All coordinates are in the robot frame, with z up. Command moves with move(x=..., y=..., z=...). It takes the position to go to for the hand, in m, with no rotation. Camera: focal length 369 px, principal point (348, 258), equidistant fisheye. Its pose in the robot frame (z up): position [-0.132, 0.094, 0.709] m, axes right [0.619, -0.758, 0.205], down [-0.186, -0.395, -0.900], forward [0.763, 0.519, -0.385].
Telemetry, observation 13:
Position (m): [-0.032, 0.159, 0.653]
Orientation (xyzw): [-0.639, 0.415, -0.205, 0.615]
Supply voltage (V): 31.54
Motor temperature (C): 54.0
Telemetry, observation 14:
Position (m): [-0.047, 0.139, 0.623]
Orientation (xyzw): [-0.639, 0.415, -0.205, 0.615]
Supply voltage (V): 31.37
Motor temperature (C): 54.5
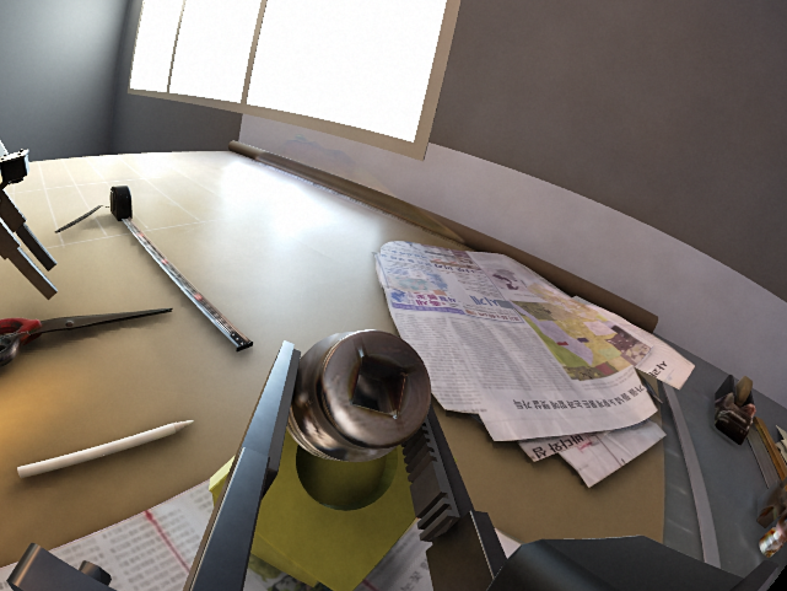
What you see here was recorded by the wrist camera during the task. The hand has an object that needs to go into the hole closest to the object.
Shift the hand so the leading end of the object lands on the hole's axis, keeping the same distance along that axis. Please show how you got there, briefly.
Now at [-0.047, 0.139, 0.623]
Move by [-0.003, -0.021, -0.015]
x: -0.047 - 0.003 = -0.050
y: 0.139 - 0.021 = 0.118
z: 0.623 - 0.015 = 0.608
So: move(x=-0.050, y=0.118, z=0.608)
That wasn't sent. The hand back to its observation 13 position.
move(x=-0.032, y=0.159, z=0.653)
